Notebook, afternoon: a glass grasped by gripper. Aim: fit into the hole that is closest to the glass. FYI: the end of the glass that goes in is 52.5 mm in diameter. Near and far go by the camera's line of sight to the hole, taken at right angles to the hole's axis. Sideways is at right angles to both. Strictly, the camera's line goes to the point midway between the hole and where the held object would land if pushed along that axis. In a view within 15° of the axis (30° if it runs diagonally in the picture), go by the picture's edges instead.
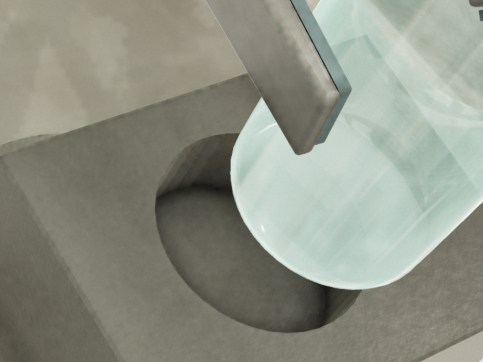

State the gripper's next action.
Move the glass 7.1 mm left and 15.3 mm closer to the camera. Then guide it straight in.
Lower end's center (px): (326, 200)
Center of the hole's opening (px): (263, 229)
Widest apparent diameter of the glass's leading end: 212 px
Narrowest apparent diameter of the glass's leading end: 154 px
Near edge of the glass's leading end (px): (276, 264)
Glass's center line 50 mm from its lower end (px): (428, 72)
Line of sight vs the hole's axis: 40°
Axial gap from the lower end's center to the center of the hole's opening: 4.3 mm
